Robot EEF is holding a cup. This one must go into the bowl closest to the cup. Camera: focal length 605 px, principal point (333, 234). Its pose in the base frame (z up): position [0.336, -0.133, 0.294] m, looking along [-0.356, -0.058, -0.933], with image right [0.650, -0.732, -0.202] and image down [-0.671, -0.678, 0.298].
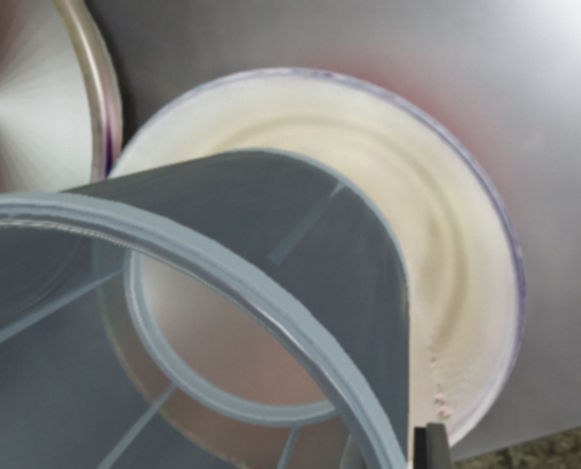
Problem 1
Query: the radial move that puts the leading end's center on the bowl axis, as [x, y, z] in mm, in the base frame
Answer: [2.6, -11.8, 0.0]
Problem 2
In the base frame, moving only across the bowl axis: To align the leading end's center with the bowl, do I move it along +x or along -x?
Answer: +x
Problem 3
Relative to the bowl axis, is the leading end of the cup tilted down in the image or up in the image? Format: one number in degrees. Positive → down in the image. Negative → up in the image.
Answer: 0
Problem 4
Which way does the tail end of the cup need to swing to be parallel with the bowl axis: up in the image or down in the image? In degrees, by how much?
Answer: 0°
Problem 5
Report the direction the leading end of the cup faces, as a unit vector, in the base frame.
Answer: [-0.01, 0.00, -1.00]
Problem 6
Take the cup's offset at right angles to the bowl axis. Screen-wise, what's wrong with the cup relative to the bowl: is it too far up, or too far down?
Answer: It's too far up on the screen.
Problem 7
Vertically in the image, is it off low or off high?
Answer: High
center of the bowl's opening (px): (292, 299)
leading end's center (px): (267, 288)
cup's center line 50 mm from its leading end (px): (227, 339)
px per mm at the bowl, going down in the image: 2.0
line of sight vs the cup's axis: 28°
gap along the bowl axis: 3.5 mm
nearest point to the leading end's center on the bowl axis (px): (290, 302)
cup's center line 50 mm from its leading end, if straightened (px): (226, 340)
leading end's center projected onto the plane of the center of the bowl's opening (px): (269, 286)
